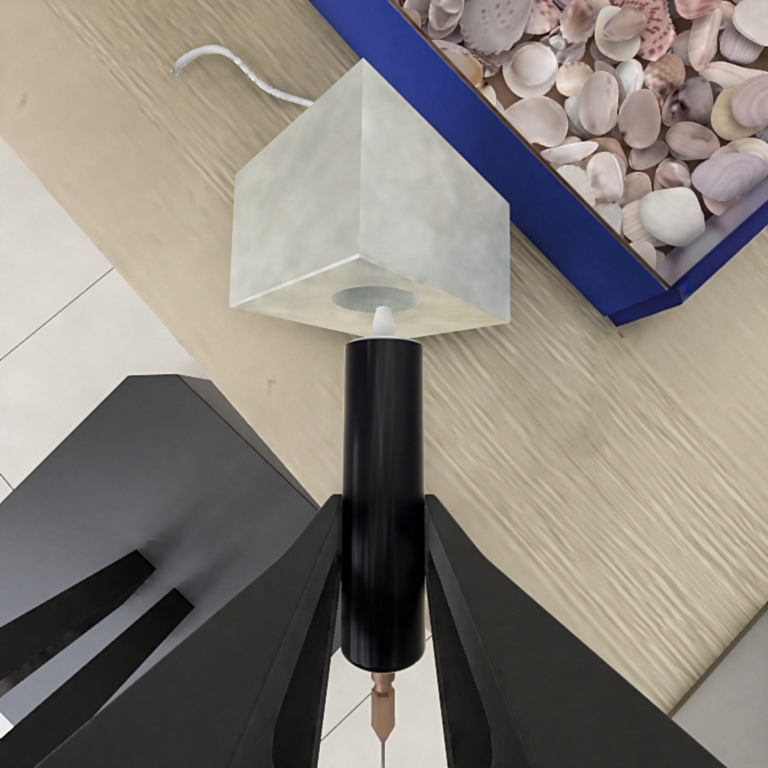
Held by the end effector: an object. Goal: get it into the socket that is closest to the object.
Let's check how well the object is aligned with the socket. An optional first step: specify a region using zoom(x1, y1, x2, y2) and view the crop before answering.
zoom(160, 210, 560, 610)
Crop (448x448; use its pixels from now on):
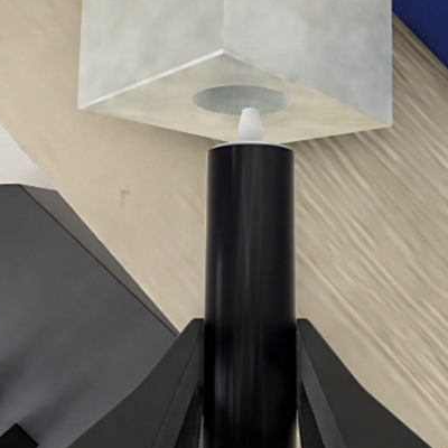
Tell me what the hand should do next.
Shift the object 2.3 mm to the left and 1.9 mm nearer to the camera. Then slide it straight in.
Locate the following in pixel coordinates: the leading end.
(250,110)
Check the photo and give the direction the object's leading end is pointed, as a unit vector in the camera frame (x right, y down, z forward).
[0.00, -1.00, 0.10]
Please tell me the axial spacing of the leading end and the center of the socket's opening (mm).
1.7
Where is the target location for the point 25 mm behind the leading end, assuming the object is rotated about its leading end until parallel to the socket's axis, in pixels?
(249,201)
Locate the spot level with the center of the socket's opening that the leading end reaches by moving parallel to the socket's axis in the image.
(250,104)
